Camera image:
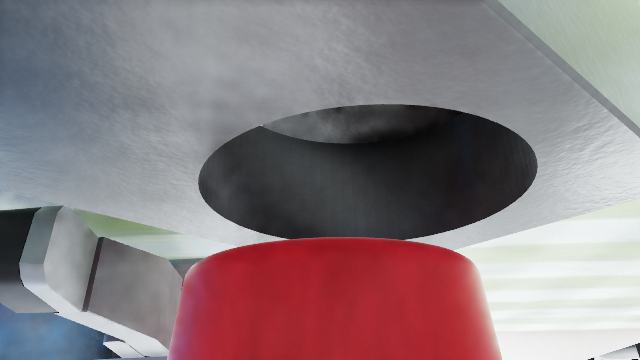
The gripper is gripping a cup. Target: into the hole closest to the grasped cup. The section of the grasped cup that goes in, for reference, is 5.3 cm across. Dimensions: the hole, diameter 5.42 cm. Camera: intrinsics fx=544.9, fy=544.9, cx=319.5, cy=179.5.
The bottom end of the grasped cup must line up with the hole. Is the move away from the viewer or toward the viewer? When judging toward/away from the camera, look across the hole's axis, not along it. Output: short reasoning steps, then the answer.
Leading end at x=331, y=272, hole at x=364, y=192
Gap along the axis ≈ 11.8 mm
Pushed straight in, it lands at x=329, y=205
Its miss has a component of 11.5 px away from the viewer
Scale that way ≈ 2.25 px/mm
Offset = 11.5 / 2.25 = 5.1 mm
So: Toward
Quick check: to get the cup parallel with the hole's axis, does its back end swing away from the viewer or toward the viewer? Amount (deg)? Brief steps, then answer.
If it were straight, the cup would be seen about 75° from end-on
It's seen about 78° from end-on
Its back end leans 78 - 75 = 3° away from the viewer, so its leading end points toward the viewer
So: Toward, 3°
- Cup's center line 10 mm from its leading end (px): x=332, y=334
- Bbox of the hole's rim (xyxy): [198, 104, 537, 243]
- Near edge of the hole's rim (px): x=367, y=104
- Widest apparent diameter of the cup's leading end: 291 px
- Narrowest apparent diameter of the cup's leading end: 63 px
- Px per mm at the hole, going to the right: 6.0
